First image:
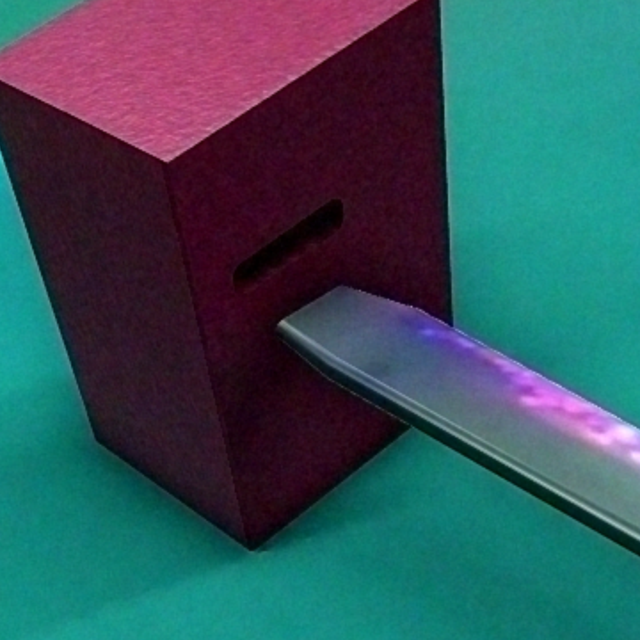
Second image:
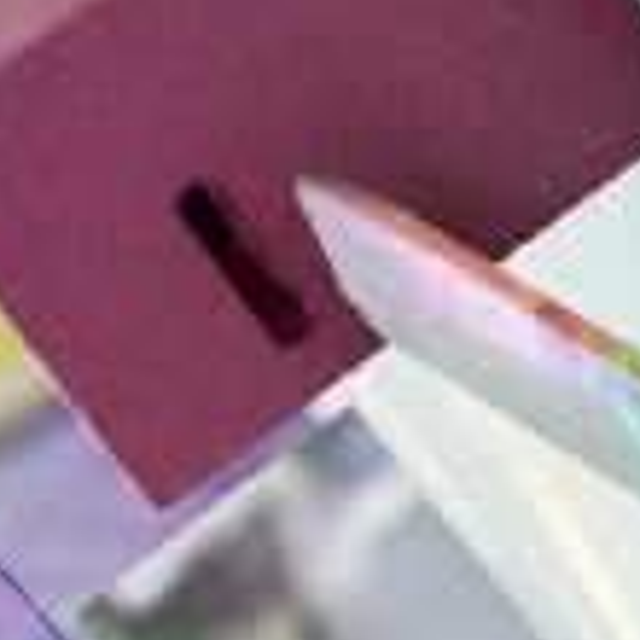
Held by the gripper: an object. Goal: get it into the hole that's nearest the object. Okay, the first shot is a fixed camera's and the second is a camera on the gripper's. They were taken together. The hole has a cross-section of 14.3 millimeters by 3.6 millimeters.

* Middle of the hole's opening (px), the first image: [289, 247]
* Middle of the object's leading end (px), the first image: [310, 309]
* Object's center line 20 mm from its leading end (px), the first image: [474, 401]
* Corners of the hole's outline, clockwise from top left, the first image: [230, 270], [341, 193], [344, 225], [237, 301]
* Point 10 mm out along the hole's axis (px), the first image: [364, 285]
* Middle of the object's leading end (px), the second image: [331, 236]
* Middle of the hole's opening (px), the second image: [247, 263]
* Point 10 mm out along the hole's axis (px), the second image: [290, 309]
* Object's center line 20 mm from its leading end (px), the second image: [437, 300]
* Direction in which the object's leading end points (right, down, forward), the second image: [-0.48, -0.24, 0.84]
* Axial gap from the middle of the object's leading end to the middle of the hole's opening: 3 mm
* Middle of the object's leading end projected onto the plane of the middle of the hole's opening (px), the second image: [319, 224]
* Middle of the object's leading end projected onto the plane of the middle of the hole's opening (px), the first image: [291, 299]

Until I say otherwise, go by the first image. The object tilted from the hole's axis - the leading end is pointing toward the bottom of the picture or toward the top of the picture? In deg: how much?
0.7° up

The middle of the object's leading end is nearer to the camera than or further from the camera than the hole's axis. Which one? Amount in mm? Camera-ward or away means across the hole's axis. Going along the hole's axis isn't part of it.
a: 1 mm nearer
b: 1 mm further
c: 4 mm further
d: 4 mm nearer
c

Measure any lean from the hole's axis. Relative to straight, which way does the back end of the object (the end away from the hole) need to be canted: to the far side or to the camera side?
Camera side

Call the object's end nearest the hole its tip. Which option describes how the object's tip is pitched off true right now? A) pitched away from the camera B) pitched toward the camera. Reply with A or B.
B

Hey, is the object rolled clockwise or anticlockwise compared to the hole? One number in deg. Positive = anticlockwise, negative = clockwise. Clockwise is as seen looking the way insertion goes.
-9.8

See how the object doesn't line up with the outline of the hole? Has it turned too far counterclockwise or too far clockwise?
clockwise

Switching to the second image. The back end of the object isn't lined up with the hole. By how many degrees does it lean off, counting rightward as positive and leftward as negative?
+2.6°

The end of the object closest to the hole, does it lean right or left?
It leans left.

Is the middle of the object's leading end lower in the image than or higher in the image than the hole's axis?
Higher

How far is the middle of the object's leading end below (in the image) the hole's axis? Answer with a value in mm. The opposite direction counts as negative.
-2
